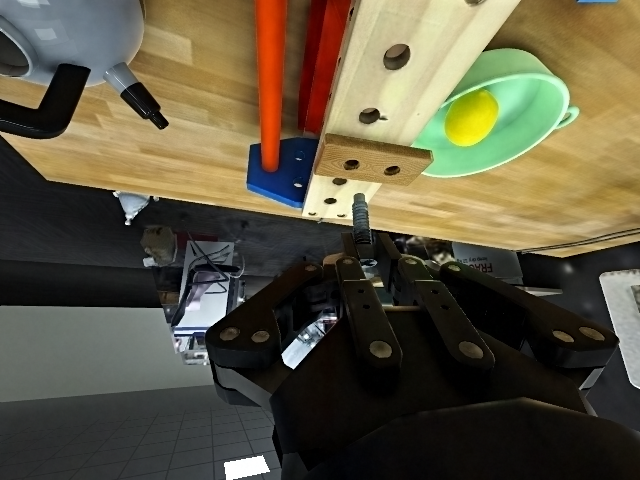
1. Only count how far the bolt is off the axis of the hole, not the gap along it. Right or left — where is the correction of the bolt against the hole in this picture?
Left

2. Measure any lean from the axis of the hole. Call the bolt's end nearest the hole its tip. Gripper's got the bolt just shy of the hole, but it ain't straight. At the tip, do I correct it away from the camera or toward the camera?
Toward

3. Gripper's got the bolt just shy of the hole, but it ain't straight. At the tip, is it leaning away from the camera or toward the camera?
Away

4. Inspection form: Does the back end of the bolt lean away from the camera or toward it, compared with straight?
The back end leans 5.0° toward the camera.

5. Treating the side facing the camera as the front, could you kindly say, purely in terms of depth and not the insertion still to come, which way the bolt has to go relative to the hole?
Toward the back

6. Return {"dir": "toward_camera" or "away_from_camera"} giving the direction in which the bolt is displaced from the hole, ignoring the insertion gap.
{"dir": "toward_camera"}

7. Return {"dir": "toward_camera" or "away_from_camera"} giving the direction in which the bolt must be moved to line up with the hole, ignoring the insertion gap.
{"dir": "away_from_camera"}
